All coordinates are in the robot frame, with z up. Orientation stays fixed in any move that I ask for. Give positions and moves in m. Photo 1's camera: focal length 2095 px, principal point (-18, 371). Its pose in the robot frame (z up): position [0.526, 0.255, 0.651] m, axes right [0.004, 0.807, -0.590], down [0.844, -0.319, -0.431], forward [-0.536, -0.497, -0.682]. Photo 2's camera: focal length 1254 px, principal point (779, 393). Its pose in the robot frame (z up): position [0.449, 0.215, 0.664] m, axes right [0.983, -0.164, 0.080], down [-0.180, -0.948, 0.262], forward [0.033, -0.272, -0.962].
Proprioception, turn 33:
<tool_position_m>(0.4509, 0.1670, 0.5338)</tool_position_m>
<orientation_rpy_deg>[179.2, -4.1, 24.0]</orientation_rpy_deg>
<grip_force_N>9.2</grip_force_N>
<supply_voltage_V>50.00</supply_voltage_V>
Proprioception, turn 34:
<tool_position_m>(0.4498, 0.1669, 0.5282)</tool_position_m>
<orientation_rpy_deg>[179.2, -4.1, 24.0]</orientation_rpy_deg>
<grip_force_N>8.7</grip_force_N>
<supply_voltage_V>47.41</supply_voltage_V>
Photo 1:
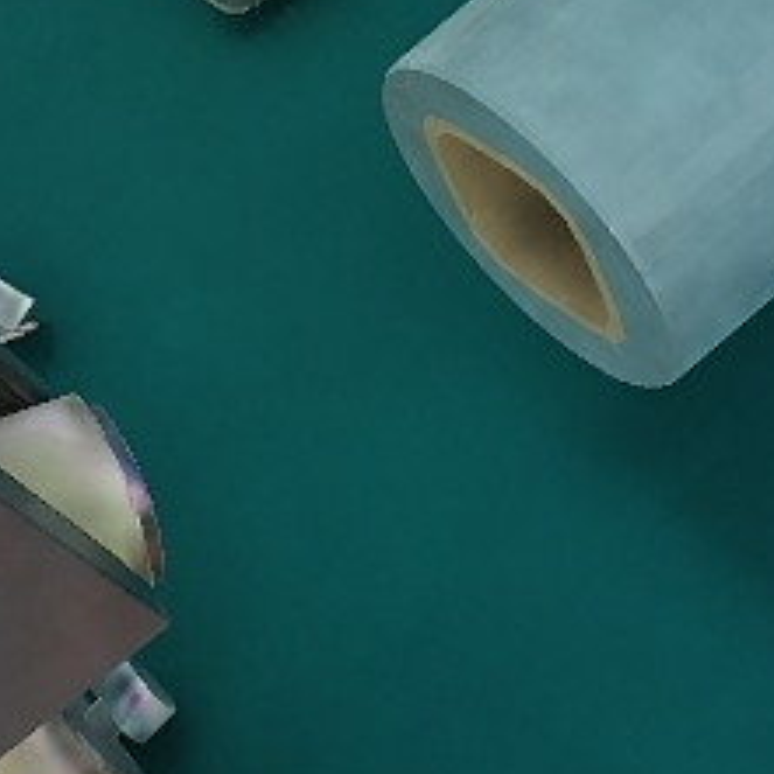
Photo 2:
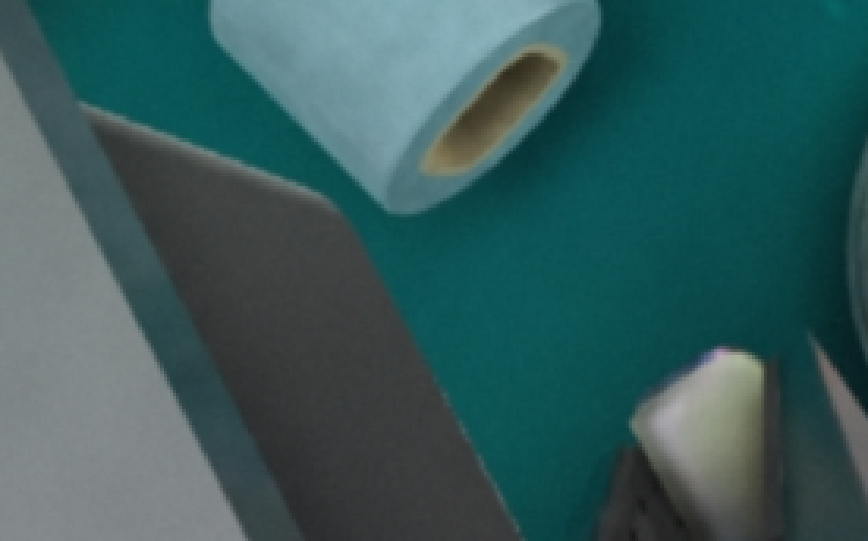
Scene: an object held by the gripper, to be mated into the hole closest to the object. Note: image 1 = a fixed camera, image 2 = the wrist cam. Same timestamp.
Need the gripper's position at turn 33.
(0.4509, 0.1670, 0.5338)
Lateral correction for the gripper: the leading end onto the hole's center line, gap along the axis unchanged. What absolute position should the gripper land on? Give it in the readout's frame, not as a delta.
(0.4546, 0.1706, 0.5291)
